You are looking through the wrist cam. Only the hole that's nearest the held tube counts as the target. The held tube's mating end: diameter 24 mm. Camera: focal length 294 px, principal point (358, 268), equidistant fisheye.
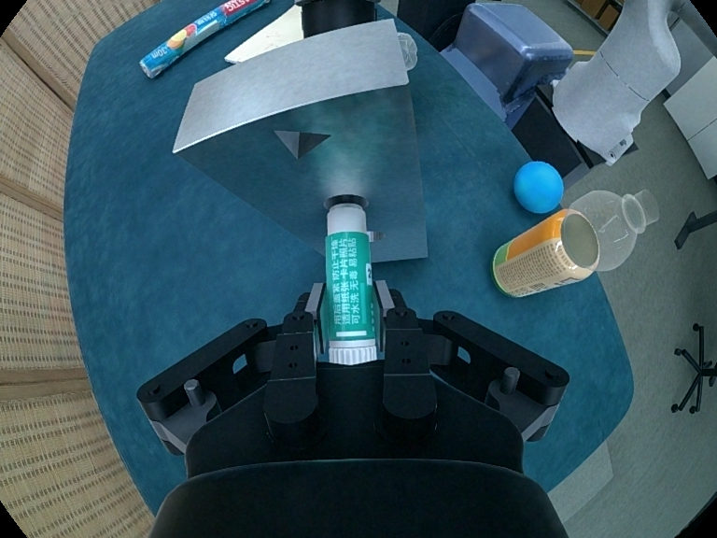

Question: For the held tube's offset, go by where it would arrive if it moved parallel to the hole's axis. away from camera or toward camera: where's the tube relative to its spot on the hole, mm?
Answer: away from camera, 4.0 mm
